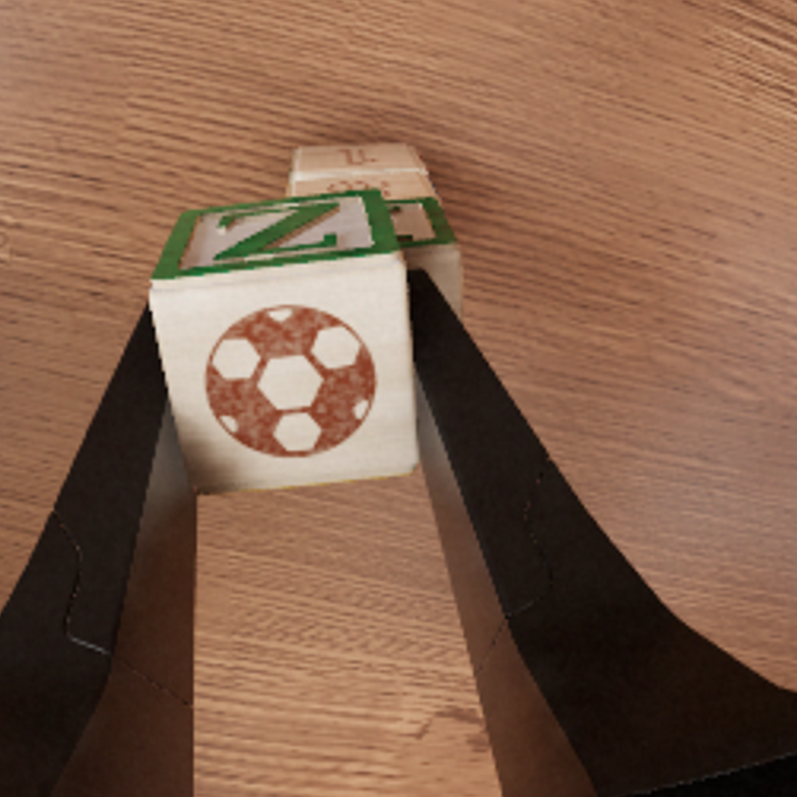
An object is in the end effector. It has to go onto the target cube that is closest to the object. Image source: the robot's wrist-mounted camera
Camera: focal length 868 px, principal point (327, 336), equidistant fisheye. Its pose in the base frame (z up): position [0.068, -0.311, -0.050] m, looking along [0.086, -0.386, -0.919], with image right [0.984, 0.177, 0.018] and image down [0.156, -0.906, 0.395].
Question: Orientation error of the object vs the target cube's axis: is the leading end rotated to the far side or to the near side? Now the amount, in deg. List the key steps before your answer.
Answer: Leading end at (292, 293)
20 mm back along its center line: (291, 350)
If it were straight, that would be at (290, 347)
The difference has a component of 2.6 px to the far side
At about 7.14 px/mm, that's 2.6 / 7.14 = 0.4 mm
Its rear end leans asin(0.4 / 20) = 1° that way, so its leading end points to the near side
So: Near side, 1°

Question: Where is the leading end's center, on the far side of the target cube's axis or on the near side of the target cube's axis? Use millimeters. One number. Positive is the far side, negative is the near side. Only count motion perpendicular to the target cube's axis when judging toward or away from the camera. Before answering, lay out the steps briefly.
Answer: Leading end at (292, 293), target cube at (371, 342)
Gap along the axis ≈ 0.9 mm
Pushed straight on, it lands at (293, 290)
Its miss has a component of 56.6 px to the near side
Scale that way ≈ 6.09 px/mm
Offset = 56.6 / 6.09 = 9.3 mm
So: -9.3

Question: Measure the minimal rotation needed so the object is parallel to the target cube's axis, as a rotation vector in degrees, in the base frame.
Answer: [-1, -1, 0]

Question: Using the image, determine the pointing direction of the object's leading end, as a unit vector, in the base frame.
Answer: [-0.01, 0.02, -1.00]

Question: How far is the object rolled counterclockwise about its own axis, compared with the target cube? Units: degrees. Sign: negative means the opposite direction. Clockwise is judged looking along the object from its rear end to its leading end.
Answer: 1

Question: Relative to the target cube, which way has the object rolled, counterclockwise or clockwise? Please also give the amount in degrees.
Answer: Counterclockwise, 1°

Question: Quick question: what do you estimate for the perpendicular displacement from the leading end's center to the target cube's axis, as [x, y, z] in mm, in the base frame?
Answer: [13.2, -6.3, 0.0]

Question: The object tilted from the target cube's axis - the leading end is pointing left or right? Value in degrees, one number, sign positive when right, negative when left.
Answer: 0

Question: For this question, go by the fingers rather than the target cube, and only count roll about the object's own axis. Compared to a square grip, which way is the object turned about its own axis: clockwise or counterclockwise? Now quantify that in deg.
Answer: 0°

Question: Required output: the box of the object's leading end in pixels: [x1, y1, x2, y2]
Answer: [179, 186, 399, 390]

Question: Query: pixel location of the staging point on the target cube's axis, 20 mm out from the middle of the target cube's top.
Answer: (380, 402)

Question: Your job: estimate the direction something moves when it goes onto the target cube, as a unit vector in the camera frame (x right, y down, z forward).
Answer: [-0.02, -0.39, 0.92]

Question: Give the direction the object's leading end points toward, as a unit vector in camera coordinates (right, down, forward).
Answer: [-0.02, -0.41, 0.91]

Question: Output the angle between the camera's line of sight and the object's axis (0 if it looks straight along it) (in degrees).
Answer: 21°
